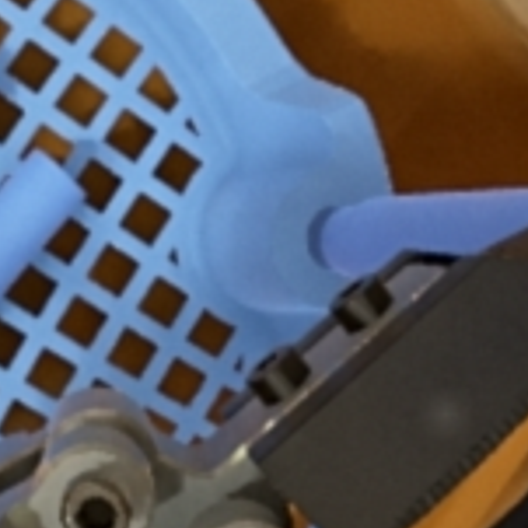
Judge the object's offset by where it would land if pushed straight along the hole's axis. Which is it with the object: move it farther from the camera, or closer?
Move it farther from the camera, 1.7 mm.
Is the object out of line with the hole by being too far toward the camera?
Yes
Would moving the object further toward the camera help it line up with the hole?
No
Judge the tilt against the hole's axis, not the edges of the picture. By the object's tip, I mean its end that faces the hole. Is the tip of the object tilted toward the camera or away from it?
away
